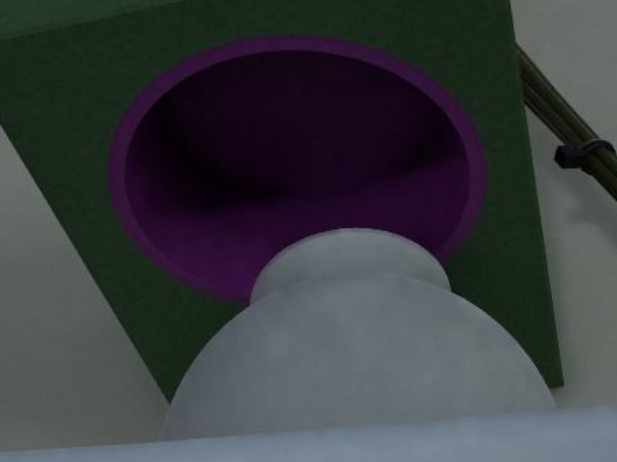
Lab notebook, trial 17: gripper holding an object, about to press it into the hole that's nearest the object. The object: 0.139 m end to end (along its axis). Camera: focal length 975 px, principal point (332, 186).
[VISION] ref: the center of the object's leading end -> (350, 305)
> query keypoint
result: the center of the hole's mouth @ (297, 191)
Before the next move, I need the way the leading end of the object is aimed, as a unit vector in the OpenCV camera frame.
[-0.03, -0.59, 0.81]

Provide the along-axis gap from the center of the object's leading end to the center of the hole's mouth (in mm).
15.1

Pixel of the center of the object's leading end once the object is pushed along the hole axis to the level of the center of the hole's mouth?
(349, 257)

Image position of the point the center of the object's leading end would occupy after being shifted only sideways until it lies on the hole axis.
(296, 238)

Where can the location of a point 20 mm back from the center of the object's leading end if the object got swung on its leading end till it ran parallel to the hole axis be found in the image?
(352, 376)

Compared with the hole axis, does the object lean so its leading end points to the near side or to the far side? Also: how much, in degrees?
6° to the far side

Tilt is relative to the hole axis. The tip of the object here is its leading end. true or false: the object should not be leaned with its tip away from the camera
true

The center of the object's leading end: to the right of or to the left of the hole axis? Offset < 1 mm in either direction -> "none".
Right

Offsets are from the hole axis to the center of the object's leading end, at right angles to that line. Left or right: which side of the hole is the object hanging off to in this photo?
right

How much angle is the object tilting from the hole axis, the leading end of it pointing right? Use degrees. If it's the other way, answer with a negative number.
-1

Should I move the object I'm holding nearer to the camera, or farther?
I should move it nearer.

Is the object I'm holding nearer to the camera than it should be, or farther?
It's farther than it should be.
